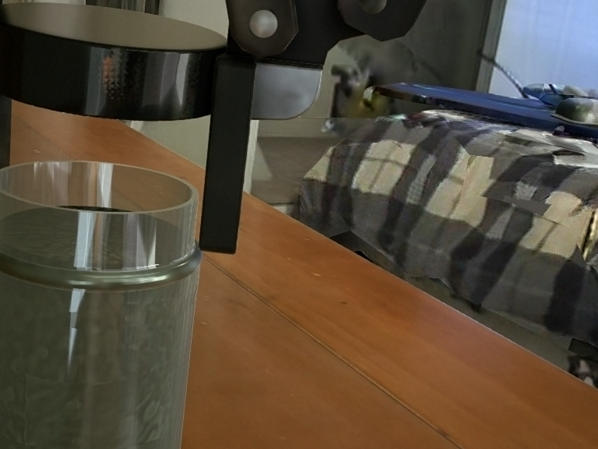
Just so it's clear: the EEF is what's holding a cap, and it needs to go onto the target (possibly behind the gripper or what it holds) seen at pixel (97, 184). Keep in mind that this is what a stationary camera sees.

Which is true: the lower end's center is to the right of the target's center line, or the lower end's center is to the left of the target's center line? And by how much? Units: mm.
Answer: Right, 0.5 mm
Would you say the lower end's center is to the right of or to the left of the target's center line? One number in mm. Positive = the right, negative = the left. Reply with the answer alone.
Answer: 0.5
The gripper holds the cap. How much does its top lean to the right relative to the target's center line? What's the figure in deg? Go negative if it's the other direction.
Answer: 1
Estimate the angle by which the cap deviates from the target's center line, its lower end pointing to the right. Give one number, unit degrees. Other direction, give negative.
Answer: -1
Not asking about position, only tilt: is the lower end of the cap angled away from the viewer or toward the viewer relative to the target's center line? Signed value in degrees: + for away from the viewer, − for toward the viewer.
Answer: 4
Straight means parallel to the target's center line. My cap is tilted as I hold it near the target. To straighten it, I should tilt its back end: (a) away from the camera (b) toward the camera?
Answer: a
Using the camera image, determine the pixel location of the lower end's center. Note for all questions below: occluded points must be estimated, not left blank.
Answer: (106, 89)
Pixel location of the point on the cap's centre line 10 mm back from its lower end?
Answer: (110, 36)
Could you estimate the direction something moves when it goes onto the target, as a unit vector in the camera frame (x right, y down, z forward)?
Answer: [-0.12, 0.95, 0.27]
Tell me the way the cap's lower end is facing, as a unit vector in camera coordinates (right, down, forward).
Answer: [-0.15, 0.93, 0.34]
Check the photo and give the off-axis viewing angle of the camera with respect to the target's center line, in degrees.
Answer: 76°
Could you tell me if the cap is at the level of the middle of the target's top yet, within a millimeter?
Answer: No
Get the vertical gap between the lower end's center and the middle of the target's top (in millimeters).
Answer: 18.9 mm
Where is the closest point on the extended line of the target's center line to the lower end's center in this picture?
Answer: (103, 88)
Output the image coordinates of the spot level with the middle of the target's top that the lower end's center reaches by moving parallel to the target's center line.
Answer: (99, 185)
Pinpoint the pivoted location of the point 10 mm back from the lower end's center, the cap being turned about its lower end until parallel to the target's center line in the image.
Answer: (109, 36)
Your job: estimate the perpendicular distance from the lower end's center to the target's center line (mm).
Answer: 0.8 mm
